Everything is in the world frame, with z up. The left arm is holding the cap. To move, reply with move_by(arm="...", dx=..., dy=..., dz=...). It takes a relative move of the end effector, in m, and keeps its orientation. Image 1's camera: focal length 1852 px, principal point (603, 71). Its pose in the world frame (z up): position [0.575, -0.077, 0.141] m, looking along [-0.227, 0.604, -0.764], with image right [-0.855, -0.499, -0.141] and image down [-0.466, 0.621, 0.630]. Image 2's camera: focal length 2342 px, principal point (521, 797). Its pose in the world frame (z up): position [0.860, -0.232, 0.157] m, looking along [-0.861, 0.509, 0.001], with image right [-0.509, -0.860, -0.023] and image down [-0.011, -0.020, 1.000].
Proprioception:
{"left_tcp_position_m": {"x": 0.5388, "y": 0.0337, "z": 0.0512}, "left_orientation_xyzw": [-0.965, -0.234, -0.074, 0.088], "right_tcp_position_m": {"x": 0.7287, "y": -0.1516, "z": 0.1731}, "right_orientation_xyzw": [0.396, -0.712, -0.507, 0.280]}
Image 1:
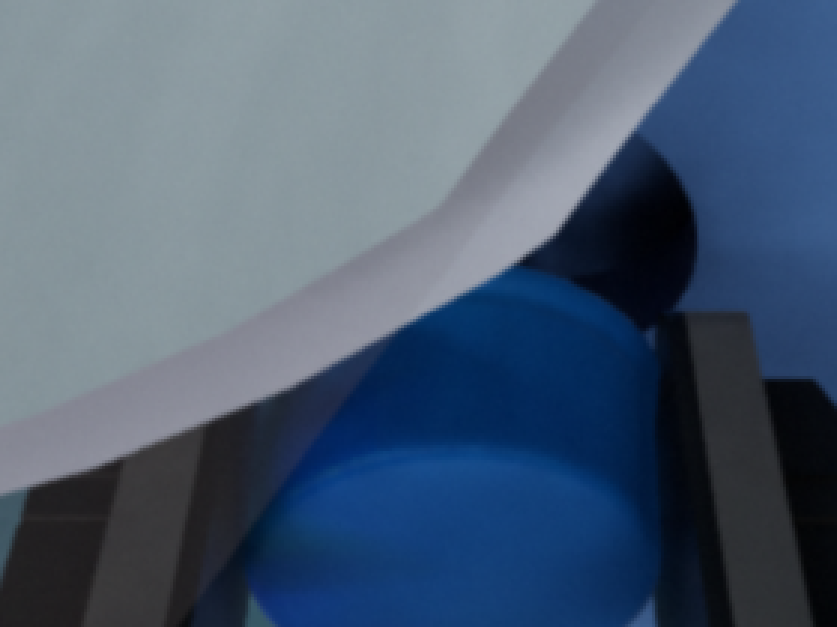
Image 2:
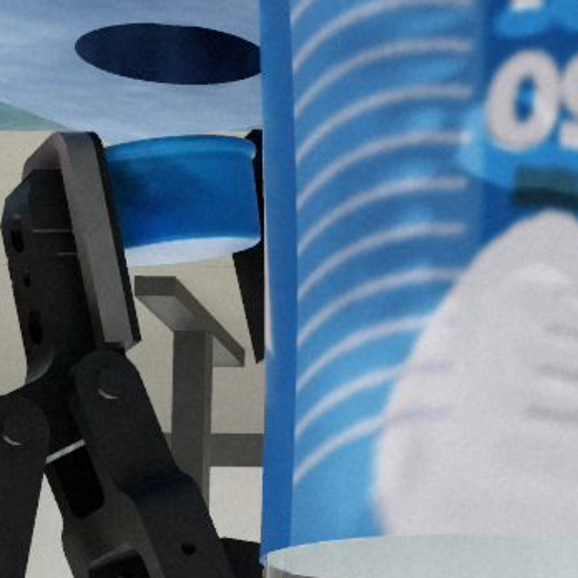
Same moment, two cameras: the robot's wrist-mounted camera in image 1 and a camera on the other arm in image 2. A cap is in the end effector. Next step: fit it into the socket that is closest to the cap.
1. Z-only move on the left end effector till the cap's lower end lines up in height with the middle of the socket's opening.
move_by(arm="left", dx=0.0000, dy=0.0000, dz=-0.0162)

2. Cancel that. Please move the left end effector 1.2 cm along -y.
move_by(arm="left", dx=0.0000, dy=-0.0120, dz=0.0000)
